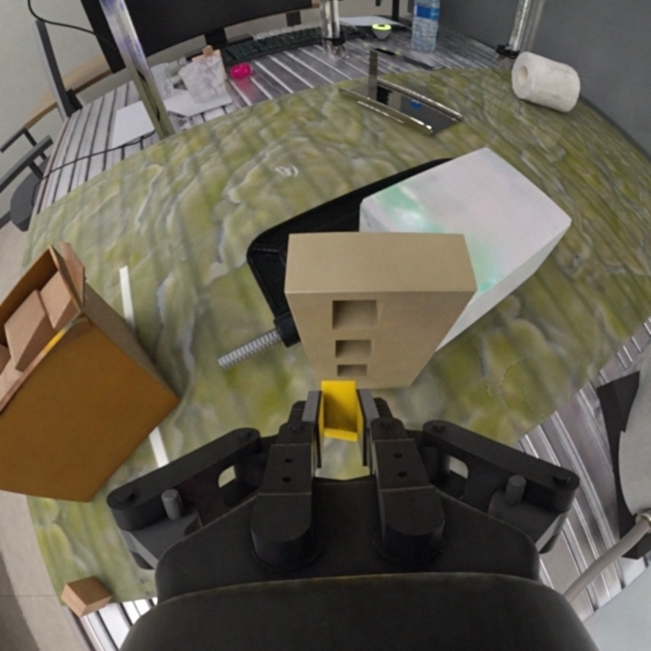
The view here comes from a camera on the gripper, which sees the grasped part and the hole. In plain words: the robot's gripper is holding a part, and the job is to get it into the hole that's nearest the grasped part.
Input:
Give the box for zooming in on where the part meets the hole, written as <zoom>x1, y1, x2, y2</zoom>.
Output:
<zoom>250, 320, 430, 500</zoom>
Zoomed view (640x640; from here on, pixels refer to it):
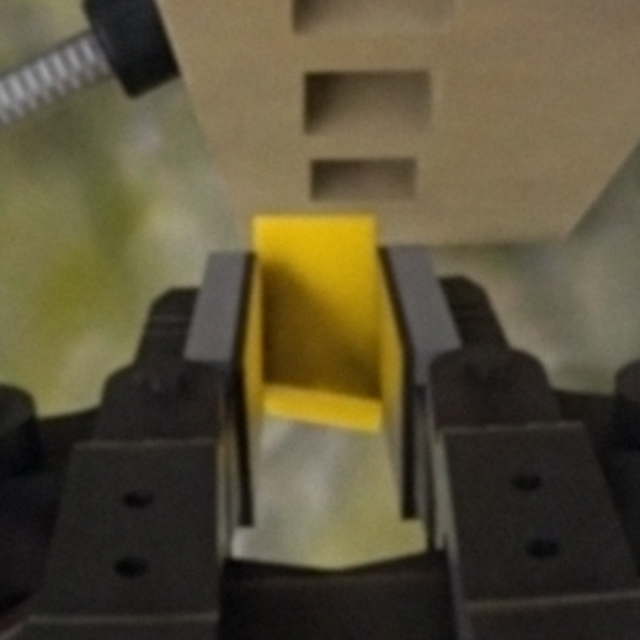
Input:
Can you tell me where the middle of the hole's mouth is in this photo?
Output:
(369, 105)
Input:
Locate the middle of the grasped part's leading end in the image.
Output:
(316, 242)
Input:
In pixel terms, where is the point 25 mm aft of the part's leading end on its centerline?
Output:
(316, 407)
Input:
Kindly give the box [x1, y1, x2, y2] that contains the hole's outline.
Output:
[296, 69, 446, 135]
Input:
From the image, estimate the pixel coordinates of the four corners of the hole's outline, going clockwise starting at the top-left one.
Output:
(296, 71), (446, 69), (432, 133), (303, 135)
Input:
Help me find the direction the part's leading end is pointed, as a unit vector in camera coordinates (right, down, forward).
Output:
[0.02, -0.87, 0.49]
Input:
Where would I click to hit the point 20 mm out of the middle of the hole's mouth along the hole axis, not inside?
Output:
(372, 234)
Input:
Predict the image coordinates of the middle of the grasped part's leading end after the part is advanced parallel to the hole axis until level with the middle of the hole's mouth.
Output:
(316, 115)
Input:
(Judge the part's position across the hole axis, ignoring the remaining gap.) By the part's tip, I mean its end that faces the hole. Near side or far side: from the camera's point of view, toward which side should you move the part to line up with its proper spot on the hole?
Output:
Near side
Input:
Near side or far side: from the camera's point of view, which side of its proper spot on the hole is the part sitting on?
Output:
Far side
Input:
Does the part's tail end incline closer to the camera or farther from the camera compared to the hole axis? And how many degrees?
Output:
Closer, 5.5°
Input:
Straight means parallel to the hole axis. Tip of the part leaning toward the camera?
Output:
No
